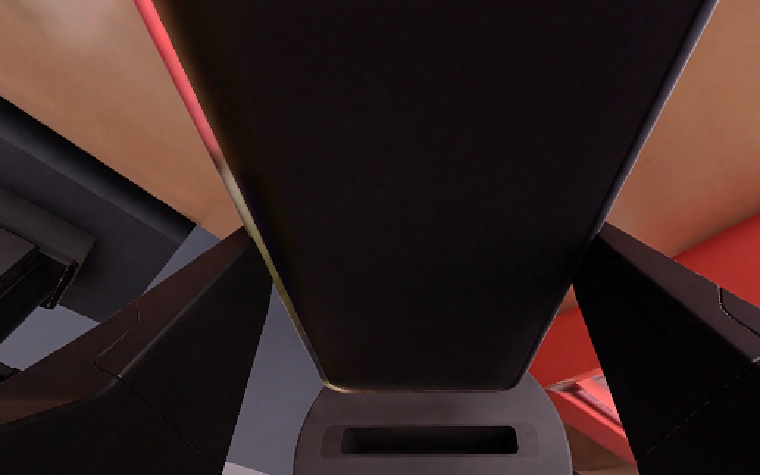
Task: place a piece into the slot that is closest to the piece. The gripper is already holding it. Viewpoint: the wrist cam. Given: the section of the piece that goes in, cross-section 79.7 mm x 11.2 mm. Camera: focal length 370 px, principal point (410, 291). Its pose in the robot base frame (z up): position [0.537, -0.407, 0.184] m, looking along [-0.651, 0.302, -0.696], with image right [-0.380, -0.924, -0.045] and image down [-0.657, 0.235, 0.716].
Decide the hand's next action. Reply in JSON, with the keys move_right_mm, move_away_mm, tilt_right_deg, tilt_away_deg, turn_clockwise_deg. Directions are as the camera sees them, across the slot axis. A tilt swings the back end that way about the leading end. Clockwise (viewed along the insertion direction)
{"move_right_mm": -2.0, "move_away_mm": -11.4, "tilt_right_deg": -4, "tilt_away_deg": 7, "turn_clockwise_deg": 1}
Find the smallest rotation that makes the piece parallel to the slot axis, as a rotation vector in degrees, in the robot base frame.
[2, 6, 5]
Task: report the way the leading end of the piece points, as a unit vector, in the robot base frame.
[-0.93, 0.36, -0.11]
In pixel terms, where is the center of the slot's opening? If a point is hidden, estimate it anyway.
(427, 440)
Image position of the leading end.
(421, 382)
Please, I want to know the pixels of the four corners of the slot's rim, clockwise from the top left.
(343, 427), (514, 425), (519, 454), (339, 454)
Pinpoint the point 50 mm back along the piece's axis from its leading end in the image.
(421, 317)
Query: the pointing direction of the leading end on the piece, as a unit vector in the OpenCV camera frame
[0.02, 0.61, 0.79]
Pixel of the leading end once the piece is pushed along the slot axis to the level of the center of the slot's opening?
(427, 416)
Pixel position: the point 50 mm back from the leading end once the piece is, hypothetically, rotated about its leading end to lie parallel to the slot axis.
(407, 303)
